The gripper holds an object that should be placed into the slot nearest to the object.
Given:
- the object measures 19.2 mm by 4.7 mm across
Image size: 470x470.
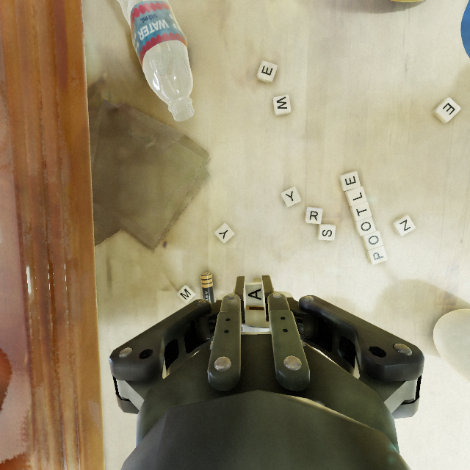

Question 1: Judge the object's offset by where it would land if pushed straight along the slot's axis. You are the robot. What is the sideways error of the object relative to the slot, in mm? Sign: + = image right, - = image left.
-5 mm
